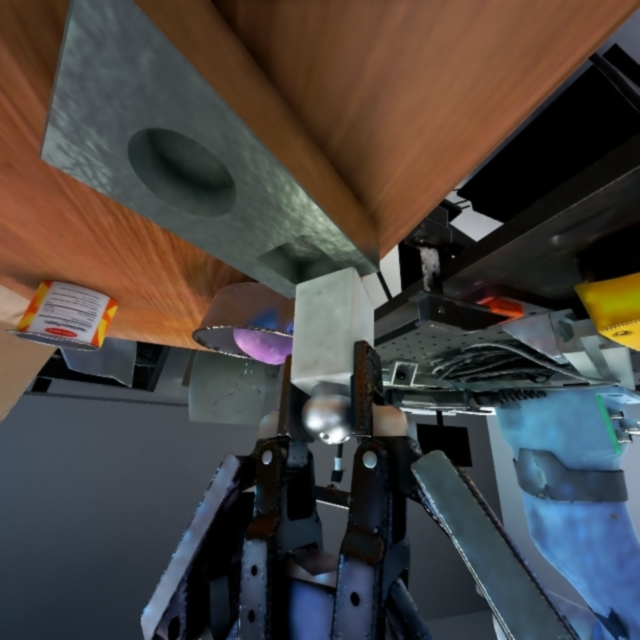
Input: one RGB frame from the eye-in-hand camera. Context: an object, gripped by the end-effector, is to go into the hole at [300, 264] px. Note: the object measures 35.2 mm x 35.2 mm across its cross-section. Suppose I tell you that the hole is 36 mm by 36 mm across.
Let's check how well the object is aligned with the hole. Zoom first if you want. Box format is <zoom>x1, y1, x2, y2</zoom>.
<zoom>120, 160, 470, 510</zoom>
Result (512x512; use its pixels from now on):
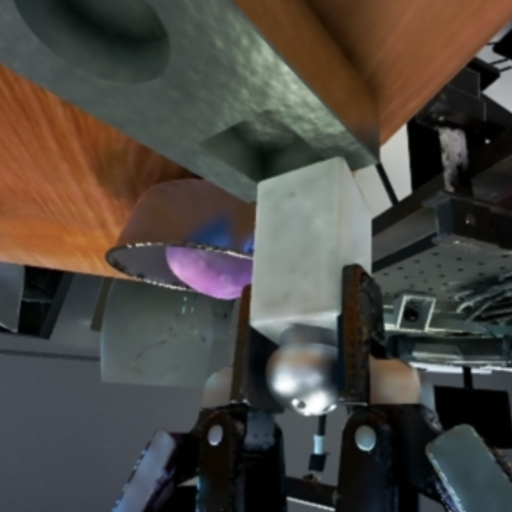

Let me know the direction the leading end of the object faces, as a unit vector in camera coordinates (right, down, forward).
[0.07, -0.81, 0.59]

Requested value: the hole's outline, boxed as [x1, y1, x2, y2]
[195, 107, 329, 185]

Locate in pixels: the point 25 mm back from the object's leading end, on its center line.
(314, 250)

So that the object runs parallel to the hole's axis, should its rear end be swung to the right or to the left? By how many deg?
0°

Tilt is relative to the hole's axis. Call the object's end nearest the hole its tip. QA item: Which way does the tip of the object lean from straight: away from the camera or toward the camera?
The tip leans 15° away from the camera.

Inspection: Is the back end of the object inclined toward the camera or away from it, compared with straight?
The back end is inclined 15° toward the camera.

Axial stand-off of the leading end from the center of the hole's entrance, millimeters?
11 mm

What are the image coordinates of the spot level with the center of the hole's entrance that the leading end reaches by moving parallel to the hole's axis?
(318, 174)

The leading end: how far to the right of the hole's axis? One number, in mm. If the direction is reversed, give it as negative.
+22

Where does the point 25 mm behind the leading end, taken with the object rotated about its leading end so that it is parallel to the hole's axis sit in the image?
(313, 257)

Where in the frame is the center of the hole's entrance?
(263, 153)

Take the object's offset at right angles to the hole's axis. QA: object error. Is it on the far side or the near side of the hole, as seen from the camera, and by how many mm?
Far side, 11 mm

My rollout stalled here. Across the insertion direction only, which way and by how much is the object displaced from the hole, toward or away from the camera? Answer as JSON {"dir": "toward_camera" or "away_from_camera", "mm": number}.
{"dir": "away_from_camera", "mm": 11}

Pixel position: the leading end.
(316, 198)

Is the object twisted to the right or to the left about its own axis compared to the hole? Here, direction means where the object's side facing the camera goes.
right
